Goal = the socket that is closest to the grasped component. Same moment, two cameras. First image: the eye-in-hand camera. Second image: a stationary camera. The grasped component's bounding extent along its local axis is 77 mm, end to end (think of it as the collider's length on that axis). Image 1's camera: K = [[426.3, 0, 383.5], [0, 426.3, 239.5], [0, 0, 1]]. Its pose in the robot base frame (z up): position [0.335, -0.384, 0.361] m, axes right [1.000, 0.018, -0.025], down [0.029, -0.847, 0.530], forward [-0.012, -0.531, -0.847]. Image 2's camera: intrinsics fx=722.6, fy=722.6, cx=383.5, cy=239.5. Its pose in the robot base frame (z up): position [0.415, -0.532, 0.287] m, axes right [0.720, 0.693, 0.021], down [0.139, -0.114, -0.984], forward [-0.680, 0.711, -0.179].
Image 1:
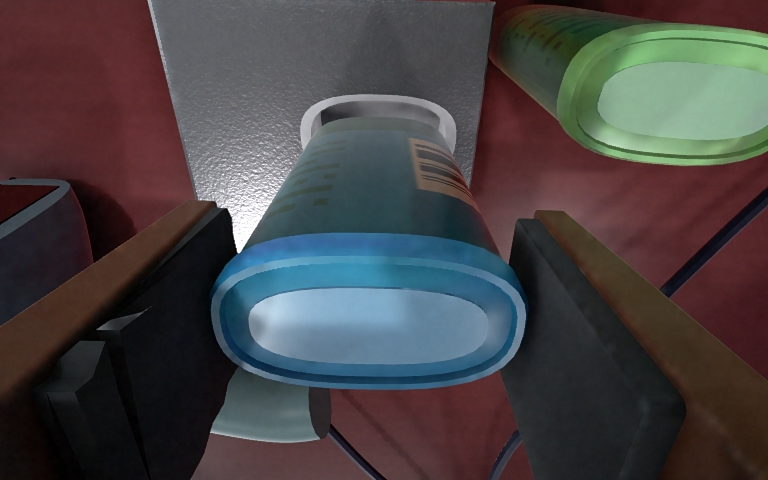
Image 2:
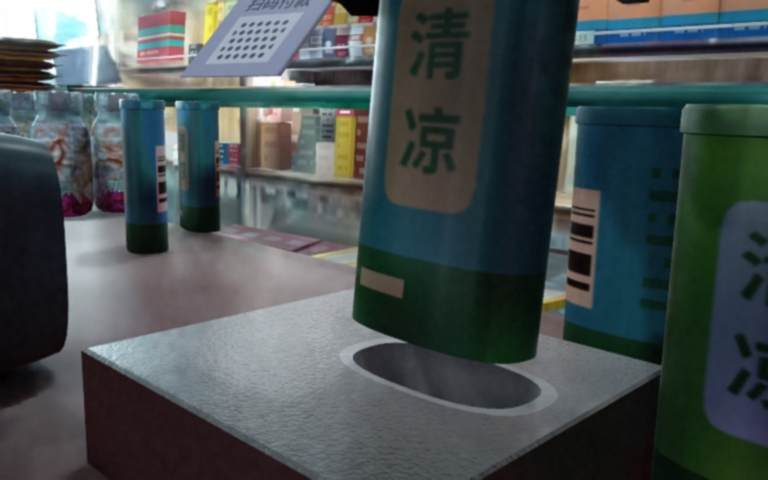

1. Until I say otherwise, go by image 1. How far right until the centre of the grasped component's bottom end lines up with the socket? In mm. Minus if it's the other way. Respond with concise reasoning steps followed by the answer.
Leading end at x=378, y=154, socket at x=378, y=138
Gap along the axis ≈ 8.3 mm
Pushed straight in, it lands at x=379, y=144
Its miss has a component of 2.0 px right
Scale that way ≈ 3.32 px/mm
Offset = 2.0 / 3.32 = 0.6 mm
So: -0.6
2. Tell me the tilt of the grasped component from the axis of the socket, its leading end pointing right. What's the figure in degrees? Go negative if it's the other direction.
-1
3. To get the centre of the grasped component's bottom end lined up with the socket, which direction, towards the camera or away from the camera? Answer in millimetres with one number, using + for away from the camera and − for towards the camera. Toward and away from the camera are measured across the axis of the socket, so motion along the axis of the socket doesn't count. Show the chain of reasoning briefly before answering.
Image 1: leading end at x=378, y=154, socket at x=378, y=138
Image 2: leading end at x=439, y=333, socket at x=441, y=371
Let g be the gap along the axis, d the offset away from image 1's camera, and s the offset to the right in image 1
s ≈ 0.6 mm
In image 1 it looks 4.3 mm out along the axis: 0.32 g + 0.95 d - 0.01 s = 4.3
In image 2 it looks 7.2 mm out along the axis: 0.94 g - 0.25 d - 0.24 s = 7.2
Solving: g = 8.3 mm, d = 1.7 mm
So: -1.7
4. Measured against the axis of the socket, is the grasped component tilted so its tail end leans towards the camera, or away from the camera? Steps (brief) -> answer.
If it were straight, the grasped component would be seen about 21° from end-on
It's seen about 16° from end-on
Its tail end leans 21 - 16 = 5° towards the camera, so its leading end points away from the camera
So: Towards
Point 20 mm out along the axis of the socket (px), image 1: x=375, y=164
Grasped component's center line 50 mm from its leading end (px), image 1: x=374, y=232
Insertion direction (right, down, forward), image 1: [0.03, -0.53, 0.85]
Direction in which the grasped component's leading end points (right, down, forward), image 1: [0.00, -0.46, 0.89]
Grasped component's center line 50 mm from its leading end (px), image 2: x=466, y=65
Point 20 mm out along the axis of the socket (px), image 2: x=445, y=271
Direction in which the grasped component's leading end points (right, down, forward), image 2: [-0.09, 0.99, 0.14]
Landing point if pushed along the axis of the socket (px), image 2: x=437, y=374
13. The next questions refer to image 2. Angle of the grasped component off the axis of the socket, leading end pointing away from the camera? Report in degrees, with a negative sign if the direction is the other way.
-3
